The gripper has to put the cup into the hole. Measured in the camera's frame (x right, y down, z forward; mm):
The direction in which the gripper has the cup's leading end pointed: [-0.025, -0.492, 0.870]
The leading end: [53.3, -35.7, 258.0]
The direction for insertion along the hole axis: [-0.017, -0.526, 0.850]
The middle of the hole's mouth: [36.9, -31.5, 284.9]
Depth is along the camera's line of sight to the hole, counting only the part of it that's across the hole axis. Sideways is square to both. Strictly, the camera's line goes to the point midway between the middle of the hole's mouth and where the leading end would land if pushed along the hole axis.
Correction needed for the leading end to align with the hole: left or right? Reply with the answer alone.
Left
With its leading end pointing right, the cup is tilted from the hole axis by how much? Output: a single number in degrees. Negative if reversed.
-1
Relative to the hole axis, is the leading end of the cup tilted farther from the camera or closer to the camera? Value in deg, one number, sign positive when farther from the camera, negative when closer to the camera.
2
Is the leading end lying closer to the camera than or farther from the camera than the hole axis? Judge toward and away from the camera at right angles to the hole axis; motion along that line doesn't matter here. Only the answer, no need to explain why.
Closer
